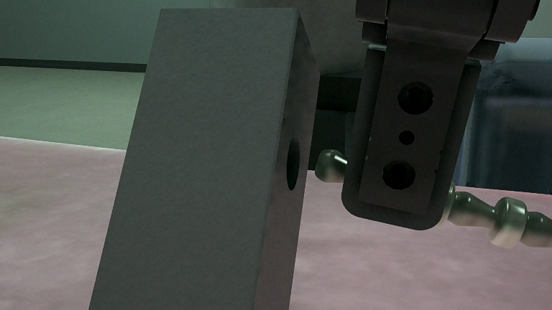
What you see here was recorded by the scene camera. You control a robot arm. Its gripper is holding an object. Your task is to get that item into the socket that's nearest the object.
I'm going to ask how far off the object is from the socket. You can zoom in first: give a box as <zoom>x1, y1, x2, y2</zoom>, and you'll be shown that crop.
<zoom>240, 0, 530, 290</zoom>
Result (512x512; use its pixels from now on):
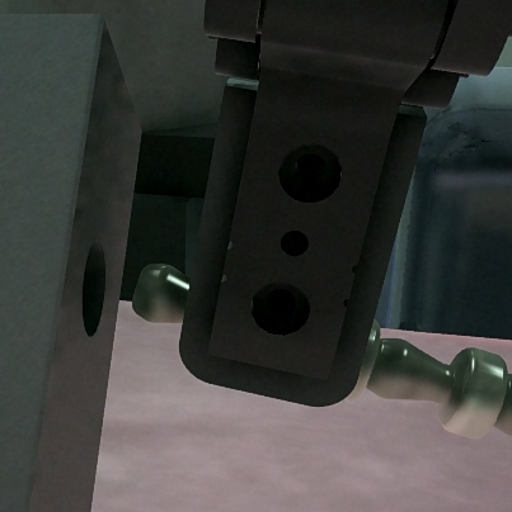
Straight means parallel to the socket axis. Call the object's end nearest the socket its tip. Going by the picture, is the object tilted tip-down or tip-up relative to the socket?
tip-up
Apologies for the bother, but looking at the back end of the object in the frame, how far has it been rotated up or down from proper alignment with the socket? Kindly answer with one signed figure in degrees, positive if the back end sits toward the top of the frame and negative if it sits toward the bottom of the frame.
-13°
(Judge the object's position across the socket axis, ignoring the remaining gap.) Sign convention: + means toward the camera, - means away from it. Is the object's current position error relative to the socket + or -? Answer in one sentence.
The error is -.
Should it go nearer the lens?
Yes
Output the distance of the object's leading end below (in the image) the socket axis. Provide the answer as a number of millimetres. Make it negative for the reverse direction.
-0.6
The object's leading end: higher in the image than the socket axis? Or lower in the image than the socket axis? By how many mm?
0.6 mm higher
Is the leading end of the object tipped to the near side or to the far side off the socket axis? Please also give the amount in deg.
6 deg to the near side
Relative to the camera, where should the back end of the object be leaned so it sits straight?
Toward the camera
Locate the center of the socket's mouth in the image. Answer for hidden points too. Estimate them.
(94, 288)
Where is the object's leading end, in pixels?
(137, 286)
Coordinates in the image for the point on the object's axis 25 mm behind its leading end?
(316, 340)
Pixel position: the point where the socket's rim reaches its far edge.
(105, 289)
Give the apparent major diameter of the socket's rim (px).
97
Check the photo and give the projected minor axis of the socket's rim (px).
22
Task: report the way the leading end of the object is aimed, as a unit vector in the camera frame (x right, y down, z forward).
[-0.94, -0.29, 0.16]
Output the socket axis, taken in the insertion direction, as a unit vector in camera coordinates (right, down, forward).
[-0.96, -0.07, 0.26]
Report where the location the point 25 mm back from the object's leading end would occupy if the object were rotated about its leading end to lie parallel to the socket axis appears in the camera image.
(324, 300)
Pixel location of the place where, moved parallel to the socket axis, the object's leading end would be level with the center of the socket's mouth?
(97, 284)
